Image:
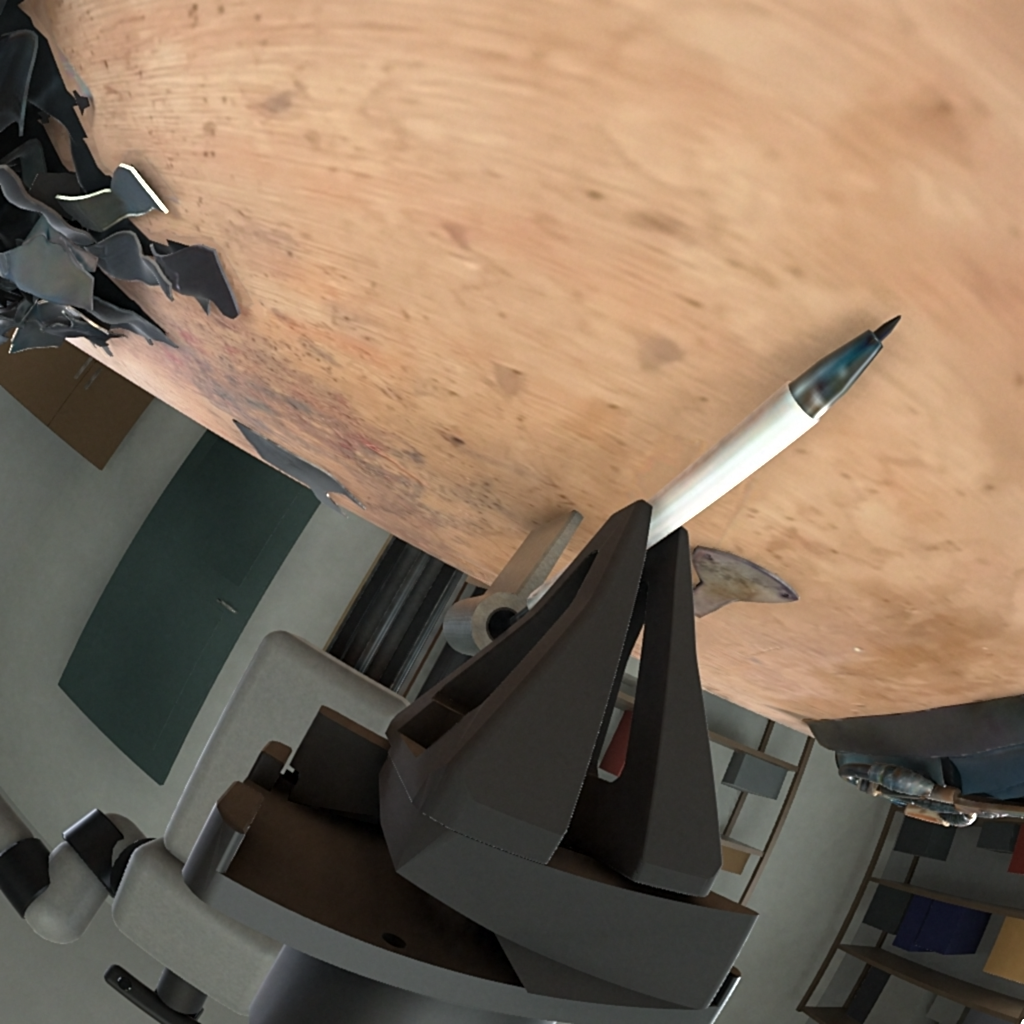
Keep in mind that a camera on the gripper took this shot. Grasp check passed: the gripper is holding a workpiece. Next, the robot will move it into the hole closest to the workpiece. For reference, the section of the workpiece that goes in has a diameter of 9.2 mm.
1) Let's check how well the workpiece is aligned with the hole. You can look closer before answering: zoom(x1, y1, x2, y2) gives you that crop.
zoom(490, 560, 590, 660)
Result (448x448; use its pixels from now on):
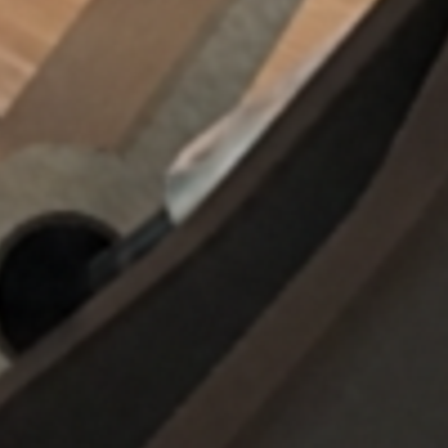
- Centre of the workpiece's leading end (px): x=106, y=281
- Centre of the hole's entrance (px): x=64, y=297
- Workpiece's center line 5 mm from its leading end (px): x=134, y=262
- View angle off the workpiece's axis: 31°
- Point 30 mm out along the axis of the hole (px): x=209, y=294
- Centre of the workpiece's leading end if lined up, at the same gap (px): x=74, y=297
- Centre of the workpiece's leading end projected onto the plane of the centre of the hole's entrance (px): x=97, y=282
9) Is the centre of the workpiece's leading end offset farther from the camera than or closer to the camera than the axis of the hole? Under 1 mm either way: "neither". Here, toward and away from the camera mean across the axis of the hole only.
Farther
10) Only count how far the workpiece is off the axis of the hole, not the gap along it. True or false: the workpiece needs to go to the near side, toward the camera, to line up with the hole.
True
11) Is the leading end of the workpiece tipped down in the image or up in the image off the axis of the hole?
Down
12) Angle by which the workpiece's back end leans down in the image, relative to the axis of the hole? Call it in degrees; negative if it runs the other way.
-17
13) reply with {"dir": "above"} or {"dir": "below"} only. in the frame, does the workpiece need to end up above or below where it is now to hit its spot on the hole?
{"dir": "below"}
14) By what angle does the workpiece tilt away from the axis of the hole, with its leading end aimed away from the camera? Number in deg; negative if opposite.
-7
